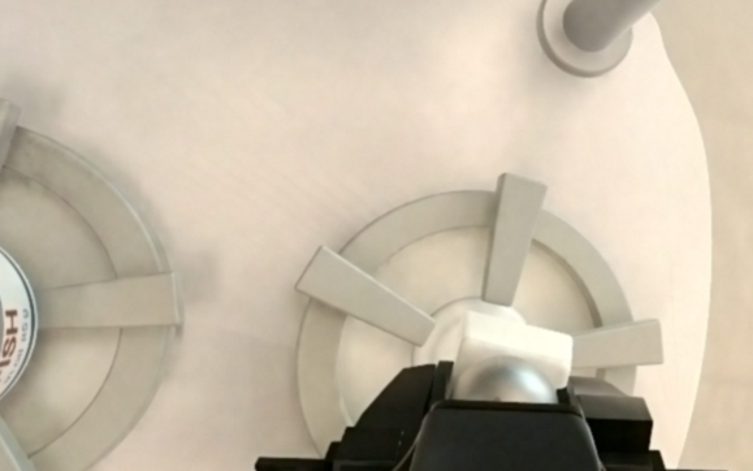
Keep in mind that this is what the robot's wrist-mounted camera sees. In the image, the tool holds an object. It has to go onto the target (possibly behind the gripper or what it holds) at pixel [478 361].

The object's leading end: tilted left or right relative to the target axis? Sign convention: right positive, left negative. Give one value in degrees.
12

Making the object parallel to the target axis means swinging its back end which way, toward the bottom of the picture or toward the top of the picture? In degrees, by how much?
1° down

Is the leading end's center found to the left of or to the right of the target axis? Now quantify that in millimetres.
0.2 mm right

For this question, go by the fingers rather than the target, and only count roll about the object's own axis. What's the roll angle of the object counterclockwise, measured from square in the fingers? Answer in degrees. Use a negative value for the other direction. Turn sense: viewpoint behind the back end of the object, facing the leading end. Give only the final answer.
-11

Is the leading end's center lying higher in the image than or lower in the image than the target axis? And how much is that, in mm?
0.1 mm lower

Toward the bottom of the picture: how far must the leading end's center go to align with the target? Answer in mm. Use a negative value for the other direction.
-0.1

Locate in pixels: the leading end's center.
(505, 377)

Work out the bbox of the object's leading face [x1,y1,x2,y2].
[435, 309, 573, 446]

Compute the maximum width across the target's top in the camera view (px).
93

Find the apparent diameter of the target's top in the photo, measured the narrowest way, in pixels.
88

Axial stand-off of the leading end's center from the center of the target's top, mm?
Unclear from nearly end-on: roughly 45 to 75 mm. A side view would settle it.

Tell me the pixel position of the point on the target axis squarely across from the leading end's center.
(504, 377)

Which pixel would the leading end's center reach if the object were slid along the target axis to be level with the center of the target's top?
(478, 361)

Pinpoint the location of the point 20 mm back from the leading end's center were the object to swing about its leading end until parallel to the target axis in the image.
(519, 386)

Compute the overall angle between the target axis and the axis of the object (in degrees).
12

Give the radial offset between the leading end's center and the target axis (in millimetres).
0.2
